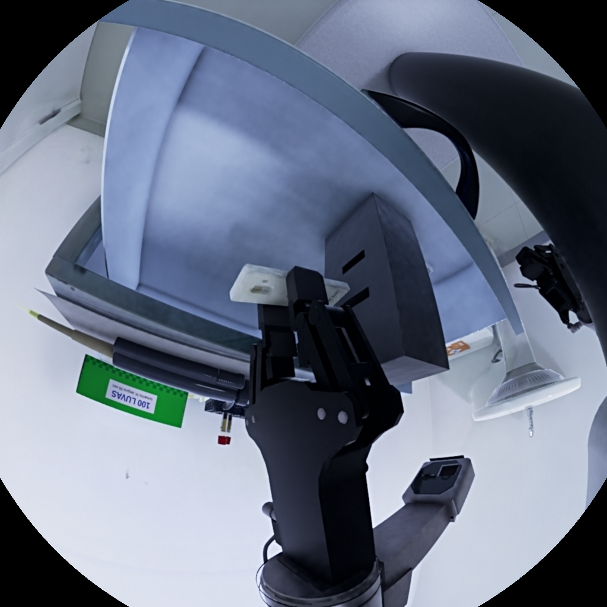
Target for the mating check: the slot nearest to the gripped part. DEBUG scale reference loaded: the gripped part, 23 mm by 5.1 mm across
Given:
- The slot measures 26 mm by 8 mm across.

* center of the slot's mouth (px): [355, 300]
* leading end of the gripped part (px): [338, 296]
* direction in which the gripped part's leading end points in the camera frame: [0.79, 0.08, 0.60]
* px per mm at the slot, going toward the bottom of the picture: 1.5
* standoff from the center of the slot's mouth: 14.2 mm
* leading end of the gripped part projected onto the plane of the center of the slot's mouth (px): [354, 303]
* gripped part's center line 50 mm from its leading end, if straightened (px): [267, 266]
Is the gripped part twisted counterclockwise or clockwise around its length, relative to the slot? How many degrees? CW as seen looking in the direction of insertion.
counterclockwise, 11°
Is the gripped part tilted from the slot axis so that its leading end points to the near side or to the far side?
far side
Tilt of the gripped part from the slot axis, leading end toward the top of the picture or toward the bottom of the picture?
up
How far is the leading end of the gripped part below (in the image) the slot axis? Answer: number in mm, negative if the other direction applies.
2.6
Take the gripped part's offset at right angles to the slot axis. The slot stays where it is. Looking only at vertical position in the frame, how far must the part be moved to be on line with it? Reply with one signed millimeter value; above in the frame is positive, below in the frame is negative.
+2.6 mm
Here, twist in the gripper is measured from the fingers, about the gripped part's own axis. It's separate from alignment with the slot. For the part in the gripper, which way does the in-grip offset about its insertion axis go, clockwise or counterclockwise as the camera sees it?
counterclockwise
